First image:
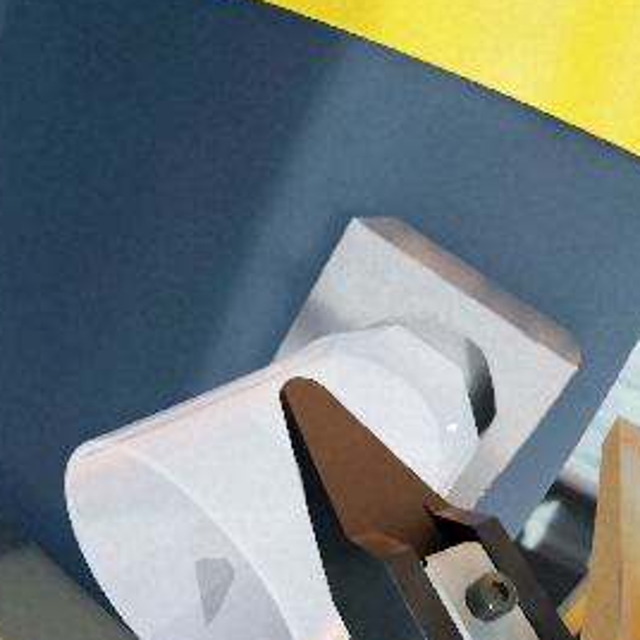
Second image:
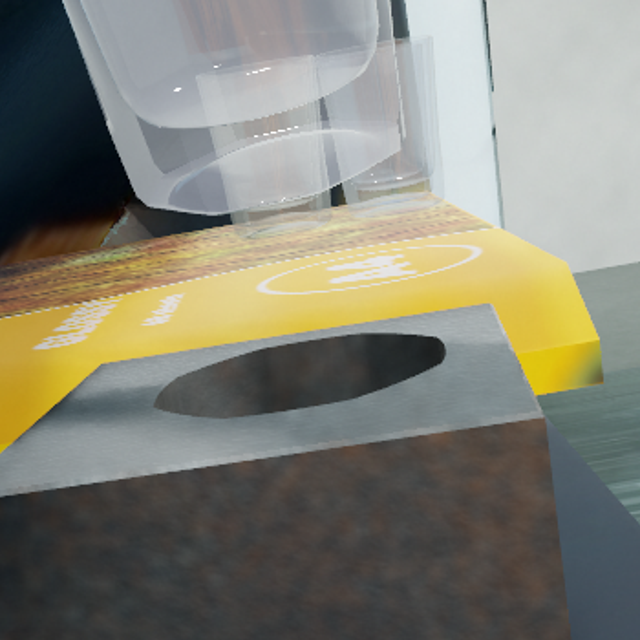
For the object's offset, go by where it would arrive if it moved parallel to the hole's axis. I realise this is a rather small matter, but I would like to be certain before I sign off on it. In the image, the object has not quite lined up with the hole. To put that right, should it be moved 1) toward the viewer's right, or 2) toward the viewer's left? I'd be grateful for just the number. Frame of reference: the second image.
2
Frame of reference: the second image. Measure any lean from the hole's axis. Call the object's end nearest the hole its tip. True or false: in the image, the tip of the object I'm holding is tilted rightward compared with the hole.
True
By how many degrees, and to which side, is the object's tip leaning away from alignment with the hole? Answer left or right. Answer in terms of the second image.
4 degrees, right
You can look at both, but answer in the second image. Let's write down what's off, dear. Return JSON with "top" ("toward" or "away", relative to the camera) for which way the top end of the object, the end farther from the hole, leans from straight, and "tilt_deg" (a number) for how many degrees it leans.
{"top": "toward", "tilt_deg": 13}
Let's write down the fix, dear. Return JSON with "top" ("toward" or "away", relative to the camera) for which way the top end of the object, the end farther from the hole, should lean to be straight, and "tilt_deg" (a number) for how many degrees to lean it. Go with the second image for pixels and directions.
{"top": "away", "tilt_deg": 13}
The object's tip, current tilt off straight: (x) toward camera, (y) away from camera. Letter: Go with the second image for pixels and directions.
y
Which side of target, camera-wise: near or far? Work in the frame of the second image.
Far.
